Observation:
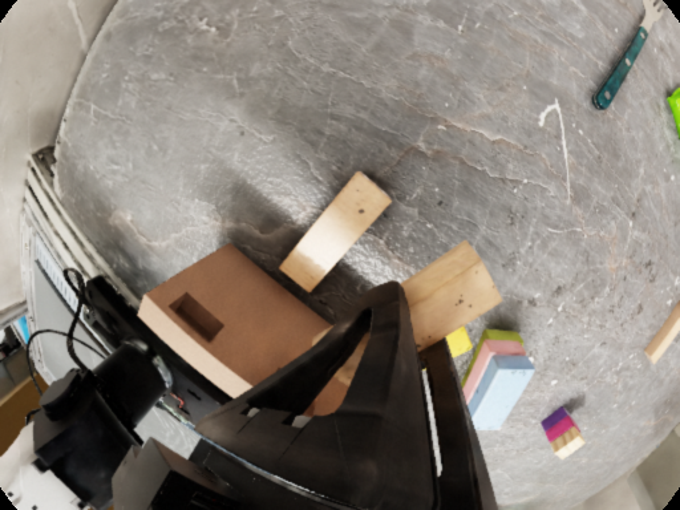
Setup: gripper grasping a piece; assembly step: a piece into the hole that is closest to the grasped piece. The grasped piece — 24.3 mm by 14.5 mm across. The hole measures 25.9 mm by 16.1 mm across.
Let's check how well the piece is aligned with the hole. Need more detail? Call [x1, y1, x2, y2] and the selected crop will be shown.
[210, 160, 510, 460]
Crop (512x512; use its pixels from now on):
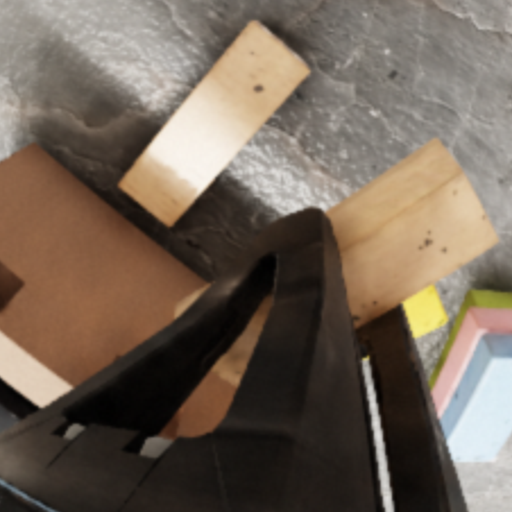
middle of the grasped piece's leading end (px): x=206, y=346
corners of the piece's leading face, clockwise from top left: x=174, y=303, x=234, y=345, x=236, y=388, x=172, y=348
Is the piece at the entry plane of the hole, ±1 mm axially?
no
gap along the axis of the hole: 2.75 cm
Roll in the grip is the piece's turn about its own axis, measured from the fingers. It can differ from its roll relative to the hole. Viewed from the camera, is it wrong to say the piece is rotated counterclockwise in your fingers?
No
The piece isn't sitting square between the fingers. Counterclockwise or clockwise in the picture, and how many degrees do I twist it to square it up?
Clockwise, 7°
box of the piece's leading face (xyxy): [172, 303, 236, 388]
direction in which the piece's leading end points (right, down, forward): [-0.77, 0.56, 0.32]
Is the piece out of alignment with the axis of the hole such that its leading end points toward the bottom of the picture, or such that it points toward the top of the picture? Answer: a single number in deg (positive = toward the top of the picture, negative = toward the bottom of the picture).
12
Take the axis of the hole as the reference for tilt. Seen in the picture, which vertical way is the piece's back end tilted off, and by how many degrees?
Down, 12°
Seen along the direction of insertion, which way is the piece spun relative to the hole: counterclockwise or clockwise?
It's spun counterclockwise.
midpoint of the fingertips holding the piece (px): x=334, y=269
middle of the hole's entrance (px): x=144, y=396
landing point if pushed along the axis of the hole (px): x=148, y=394
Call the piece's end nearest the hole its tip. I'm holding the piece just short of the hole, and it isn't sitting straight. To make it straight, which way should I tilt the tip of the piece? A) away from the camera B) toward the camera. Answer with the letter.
A
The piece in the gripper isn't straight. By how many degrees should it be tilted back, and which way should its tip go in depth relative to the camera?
3°, tip away from the camera
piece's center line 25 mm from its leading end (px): x=285, y=304
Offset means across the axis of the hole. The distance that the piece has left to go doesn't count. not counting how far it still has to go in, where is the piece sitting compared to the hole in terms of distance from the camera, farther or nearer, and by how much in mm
farther, 1.6 mm
